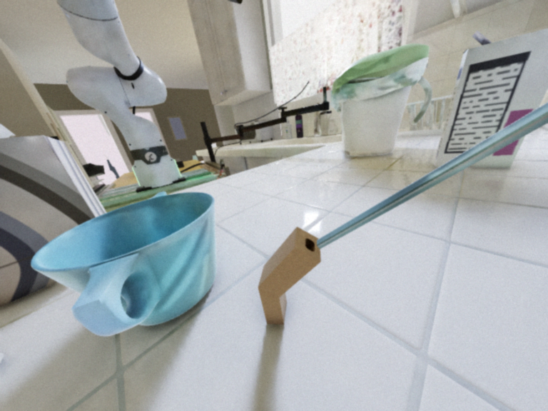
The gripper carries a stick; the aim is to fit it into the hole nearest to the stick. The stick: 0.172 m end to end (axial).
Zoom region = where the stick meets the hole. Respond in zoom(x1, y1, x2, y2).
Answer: zoom(280, 170, 380, 270)
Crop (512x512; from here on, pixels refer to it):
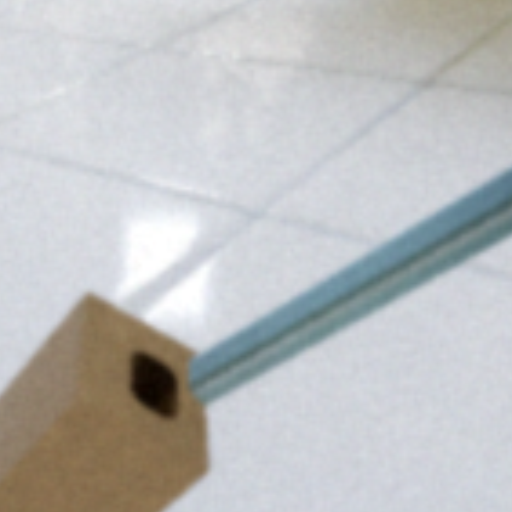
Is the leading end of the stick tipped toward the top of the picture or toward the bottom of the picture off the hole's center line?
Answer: up
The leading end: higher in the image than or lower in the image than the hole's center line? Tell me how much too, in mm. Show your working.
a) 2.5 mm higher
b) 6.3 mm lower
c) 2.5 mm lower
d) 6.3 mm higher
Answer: Leading end at (199, 382), hole at (154, 384)
Gap along the axis ≈ 4.5 mm
Pushed straight in, it lands at (168, 411)
Its miss has a component of 28.8 px toward the bottom of the picture
Scale that way ≈ 11.7 px/mm
Offset = 28.8 / 11.7 = 2.5 mm
=> c
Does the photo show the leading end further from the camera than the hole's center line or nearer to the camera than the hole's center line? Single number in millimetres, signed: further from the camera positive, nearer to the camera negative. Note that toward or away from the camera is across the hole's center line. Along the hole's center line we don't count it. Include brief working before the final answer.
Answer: Leading end at (199, 382), hole at (154, 384)
Gap along the axis ≈ 4.5 mm
Pushed straight in, it lands at (168, 411)
Its miss has a component of 8.6 px nearer to the camera
Scale that way ≈ 6.36 px/mm
Offset = 8.6 / 6.36 = 1.4 mm
=> -1.4
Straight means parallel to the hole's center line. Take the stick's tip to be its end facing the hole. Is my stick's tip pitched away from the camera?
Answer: No.
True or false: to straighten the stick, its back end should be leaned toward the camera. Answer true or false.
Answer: true
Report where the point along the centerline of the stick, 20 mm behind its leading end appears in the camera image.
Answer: (406, 261)
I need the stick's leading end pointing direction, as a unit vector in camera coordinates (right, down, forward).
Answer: [-0.63, 0.57, 0.53]
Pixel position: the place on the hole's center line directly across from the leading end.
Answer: (184, 355)
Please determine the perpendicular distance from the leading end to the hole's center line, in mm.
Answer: 2.8 mm
